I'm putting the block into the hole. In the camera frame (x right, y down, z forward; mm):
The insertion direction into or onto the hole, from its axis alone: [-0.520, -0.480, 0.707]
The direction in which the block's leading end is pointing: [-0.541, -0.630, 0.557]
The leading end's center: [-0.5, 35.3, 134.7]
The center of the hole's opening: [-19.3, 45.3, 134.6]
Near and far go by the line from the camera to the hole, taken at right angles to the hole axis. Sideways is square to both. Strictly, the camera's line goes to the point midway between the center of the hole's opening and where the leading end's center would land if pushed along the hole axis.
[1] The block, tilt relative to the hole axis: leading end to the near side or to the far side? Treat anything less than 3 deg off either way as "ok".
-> Near side

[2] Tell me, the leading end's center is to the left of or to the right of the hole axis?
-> Right

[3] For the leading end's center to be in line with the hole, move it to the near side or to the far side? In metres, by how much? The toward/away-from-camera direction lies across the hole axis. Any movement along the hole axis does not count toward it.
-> 0.0016 m to the far side
